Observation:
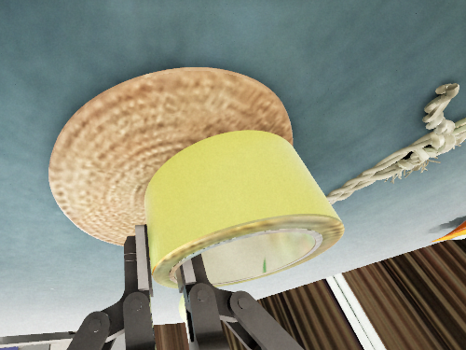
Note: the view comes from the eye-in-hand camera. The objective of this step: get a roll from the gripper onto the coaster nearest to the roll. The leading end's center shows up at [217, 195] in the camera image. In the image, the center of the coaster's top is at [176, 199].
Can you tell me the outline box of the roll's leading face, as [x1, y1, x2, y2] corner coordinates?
[144, 129, 296, 231]
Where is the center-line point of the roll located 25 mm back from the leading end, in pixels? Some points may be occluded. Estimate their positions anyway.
[227, 227]
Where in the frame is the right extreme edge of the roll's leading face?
[294, 173]
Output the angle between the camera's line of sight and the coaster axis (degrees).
53
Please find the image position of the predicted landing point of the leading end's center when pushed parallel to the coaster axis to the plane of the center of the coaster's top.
[216, 192]
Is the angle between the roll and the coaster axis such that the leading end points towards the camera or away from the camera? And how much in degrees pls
1° towards
